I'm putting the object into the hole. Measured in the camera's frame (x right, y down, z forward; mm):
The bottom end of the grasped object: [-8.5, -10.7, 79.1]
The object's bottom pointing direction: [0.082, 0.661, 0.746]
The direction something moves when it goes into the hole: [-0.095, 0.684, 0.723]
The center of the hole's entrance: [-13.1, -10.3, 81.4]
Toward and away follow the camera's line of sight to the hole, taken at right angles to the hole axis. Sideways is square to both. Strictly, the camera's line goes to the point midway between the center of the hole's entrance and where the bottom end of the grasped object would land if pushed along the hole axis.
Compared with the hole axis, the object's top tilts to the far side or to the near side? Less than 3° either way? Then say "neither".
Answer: neither
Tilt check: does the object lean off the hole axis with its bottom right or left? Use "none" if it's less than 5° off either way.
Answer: Right
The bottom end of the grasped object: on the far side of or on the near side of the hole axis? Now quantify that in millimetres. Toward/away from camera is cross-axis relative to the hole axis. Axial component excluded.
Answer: Near side, 1.7 mm
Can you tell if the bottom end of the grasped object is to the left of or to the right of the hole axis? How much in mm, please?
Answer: Right, 4.3 mm
